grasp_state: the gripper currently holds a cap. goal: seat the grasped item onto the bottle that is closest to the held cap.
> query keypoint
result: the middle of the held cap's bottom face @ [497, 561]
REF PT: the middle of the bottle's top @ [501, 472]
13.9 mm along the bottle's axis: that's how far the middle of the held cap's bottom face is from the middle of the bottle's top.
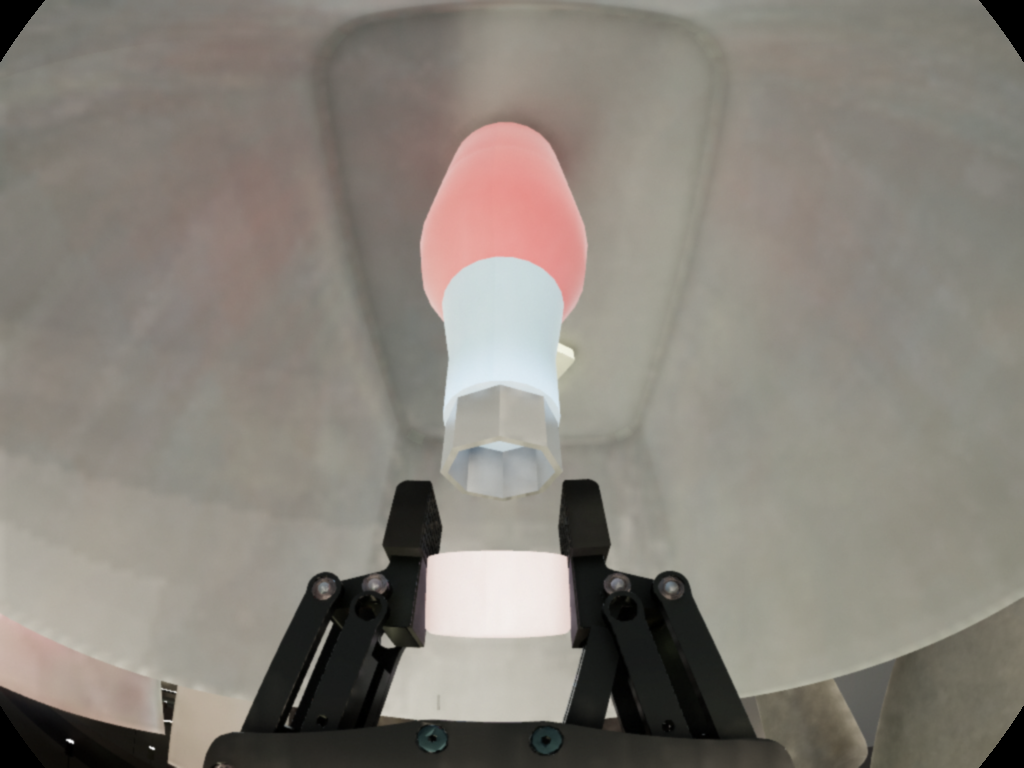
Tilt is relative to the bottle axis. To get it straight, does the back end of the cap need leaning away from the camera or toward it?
Toward the camera
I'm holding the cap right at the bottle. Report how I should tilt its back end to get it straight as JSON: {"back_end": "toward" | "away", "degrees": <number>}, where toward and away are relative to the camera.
{"back_end": "toward", "degrees": 12}
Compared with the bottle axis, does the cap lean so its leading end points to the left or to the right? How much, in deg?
left, 1°
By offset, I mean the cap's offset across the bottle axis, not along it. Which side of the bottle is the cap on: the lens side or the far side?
the far side
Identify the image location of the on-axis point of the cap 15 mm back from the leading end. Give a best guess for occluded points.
[498, 630]
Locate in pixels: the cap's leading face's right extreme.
[567, 559]
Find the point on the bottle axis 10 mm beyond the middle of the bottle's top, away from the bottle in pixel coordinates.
[501, 517]
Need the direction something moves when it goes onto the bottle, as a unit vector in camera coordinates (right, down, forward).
[-0.01, -0.72, 0.69]
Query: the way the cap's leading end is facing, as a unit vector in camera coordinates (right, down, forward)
[-0.01, -0.85, 0.53]
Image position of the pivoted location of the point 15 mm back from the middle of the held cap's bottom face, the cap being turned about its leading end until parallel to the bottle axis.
[497, 629]
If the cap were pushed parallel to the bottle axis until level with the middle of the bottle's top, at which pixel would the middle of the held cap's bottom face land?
[498, 505]
